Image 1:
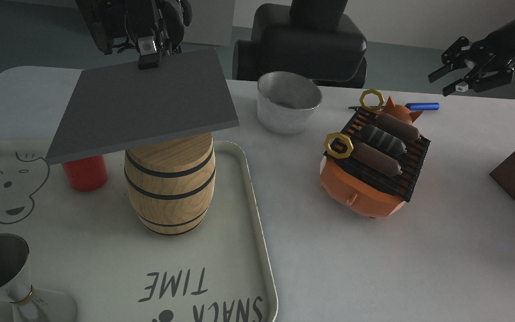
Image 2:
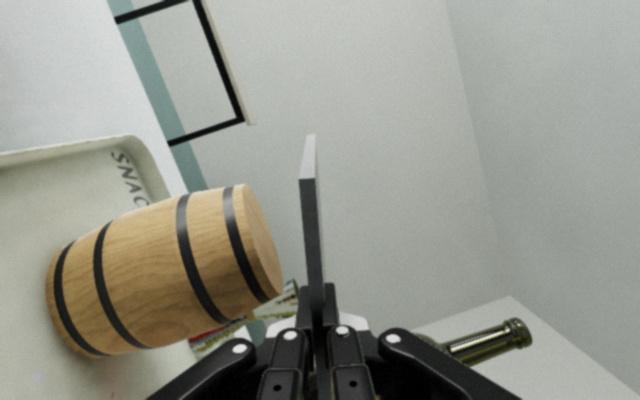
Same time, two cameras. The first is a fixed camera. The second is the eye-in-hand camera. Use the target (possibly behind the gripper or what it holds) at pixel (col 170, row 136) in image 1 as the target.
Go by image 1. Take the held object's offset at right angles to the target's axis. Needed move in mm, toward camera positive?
23.2 mm
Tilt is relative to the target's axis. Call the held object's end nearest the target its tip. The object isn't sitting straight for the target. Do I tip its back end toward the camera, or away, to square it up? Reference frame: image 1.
Toward
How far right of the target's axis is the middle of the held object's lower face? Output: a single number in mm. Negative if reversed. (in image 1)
-15.4
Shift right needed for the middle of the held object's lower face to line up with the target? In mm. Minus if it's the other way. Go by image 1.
15.4
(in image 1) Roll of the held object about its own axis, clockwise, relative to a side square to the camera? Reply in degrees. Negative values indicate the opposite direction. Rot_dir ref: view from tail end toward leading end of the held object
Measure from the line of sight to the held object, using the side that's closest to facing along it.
11.4
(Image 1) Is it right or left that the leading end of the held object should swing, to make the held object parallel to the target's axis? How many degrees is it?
left, 13.6°
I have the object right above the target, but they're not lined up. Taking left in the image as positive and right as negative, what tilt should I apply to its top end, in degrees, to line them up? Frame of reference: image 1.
-13.6°
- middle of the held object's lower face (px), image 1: (150, 97)
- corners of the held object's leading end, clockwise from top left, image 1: (84, 76), (215, 52), (239, 126), (49, 165)
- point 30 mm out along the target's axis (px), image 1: (169, 110)
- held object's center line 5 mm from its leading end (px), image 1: (148, 92)
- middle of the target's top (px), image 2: (264, 238)
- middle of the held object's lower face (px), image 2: (313, 259)
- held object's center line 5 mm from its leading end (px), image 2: (321, 259)
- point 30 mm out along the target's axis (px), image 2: (306, 224)
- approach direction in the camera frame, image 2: [-0.95, 0.32, -0.02]
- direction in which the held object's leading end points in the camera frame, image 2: [-1.00, 0.07, 0.01]
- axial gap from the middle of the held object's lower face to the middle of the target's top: 27.8 mm
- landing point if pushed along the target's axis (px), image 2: (271, 274)
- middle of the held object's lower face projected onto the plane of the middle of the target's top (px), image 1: (152, 120)
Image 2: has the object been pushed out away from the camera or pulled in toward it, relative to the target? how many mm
pulled in toward the camera, 14.7 mm
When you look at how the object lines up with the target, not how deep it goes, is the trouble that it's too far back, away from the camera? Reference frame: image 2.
No
